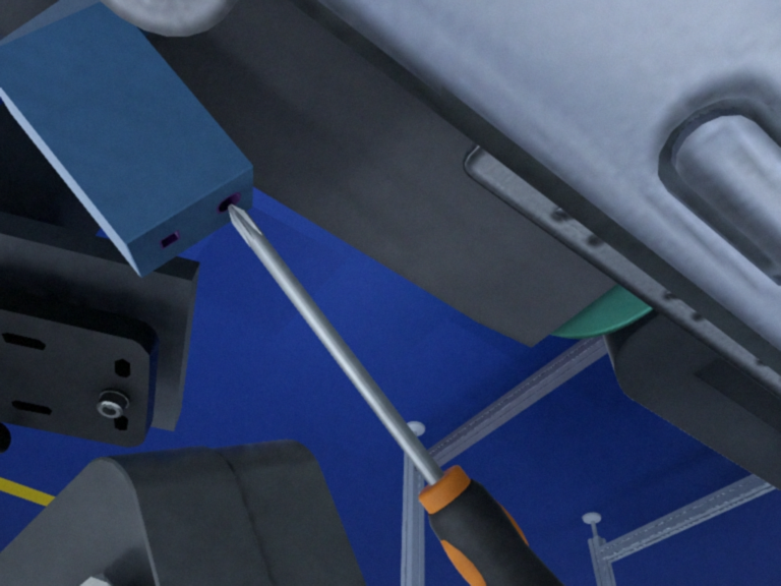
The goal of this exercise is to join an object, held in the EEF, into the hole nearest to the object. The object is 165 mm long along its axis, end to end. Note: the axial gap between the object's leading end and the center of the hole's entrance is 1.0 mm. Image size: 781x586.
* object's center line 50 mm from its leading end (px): [356, 372]
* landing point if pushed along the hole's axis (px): [227, 202]
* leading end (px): [230, 205]
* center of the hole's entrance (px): [228, 203]
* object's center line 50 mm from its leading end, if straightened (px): [364, 367]

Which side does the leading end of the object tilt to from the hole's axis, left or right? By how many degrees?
right, 2°

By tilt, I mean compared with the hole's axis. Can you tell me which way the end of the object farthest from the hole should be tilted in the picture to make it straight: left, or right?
Right
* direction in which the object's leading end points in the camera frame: [-0.61, -0.78, 0.15]
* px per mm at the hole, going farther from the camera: 1.6

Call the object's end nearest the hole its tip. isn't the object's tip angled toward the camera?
no

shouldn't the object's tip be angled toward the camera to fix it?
yes
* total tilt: 3°
